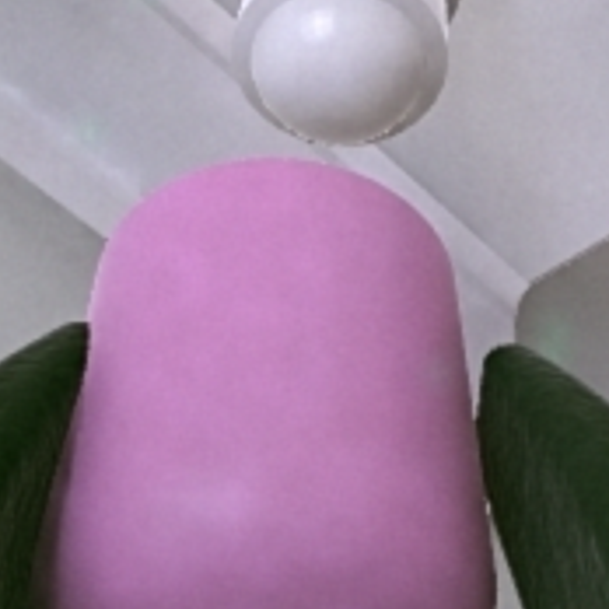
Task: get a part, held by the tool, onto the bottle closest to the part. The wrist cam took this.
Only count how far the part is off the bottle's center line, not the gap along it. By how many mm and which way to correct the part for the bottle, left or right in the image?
4 mm right
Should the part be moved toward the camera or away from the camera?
away from the camera
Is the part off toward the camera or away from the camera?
toward the camera
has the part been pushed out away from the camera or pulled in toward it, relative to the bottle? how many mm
pulled in toward the camera, 1 mm
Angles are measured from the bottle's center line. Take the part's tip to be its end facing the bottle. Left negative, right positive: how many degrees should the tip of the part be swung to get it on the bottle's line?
4°
